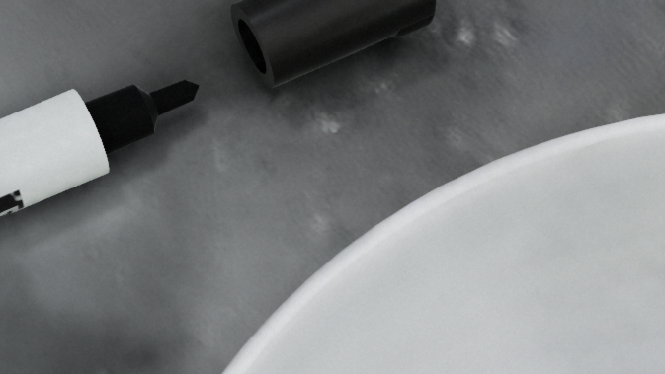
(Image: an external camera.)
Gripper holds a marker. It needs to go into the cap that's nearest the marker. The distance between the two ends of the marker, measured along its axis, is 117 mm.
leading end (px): (199, 85)
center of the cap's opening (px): (252, 46)
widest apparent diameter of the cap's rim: 61 px
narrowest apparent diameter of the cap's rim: 13 px
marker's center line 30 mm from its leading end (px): (42, 150)
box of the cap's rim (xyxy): [238, 18, 266, 74]
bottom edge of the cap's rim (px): (265, 74)
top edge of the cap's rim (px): (239, 18)
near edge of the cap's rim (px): (258, 43)
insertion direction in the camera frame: [0.89, -0.44, 0.12]
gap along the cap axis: 10.8 mm
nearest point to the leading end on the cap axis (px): (197, 72)
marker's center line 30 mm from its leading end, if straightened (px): (45, 158)
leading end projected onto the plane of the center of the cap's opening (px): (253, 59)
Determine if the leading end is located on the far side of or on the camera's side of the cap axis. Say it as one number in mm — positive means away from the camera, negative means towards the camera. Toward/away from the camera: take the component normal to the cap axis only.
3.3
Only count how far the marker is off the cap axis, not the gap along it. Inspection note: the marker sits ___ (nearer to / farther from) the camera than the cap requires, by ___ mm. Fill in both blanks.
Farther from, 3.3 mm
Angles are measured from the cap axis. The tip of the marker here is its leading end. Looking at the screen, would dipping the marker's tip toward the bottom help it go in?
No
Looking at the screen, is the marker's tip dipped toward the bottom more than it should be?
Yes
